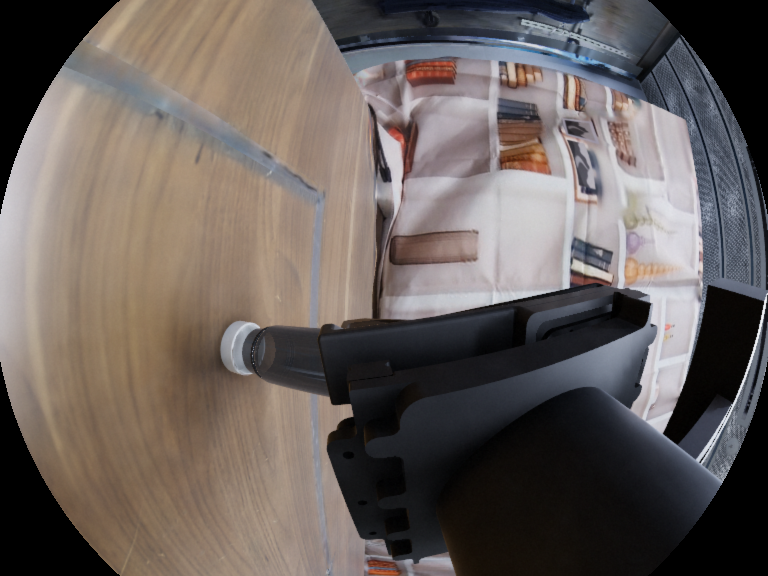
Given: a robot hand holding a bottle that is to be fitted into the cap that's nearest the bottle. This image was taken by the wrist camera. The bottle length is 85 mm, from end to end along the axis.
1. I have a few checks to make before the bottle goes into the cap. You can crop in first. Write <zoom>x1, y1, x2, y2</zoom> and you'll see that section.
<zoom>220, 280, 380, 440</zoom>
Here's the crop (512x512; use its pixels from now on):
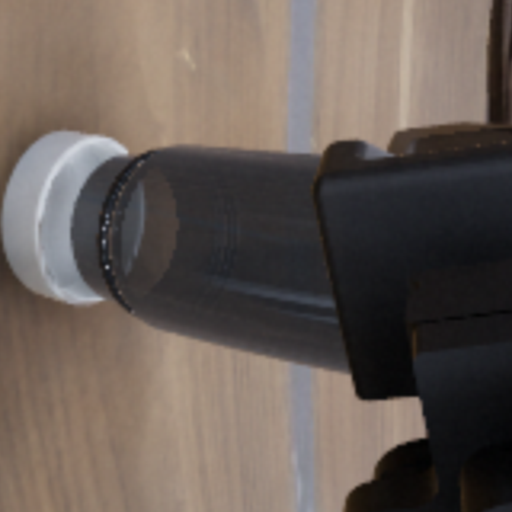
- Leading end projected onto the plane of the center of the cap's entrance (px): x=95, y=221
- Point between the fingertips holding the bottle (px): x=445, y=226
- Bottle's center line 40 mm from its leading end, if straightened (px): x=299, y=264
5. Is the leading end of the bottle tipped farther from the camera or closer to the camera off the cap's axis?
Farther
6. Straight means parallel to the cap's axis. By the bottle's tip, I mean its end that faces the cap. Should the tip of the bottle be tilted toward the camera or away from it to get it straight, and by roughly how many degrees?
Toward the camera, 9.5°
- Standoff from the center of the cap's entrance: 8.5 mm
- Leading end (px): x=127, y=228
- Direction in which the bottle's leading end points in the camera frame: [-0.93, 0.02, 0.36]
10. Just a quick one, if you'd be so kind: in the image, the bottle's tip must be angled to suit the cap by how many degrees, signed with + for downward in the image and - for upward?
-1.5°
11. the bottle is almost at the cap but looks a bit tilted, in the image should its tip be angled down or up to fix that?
its tip should be angled up.
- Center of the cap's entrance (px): x=95, y=222
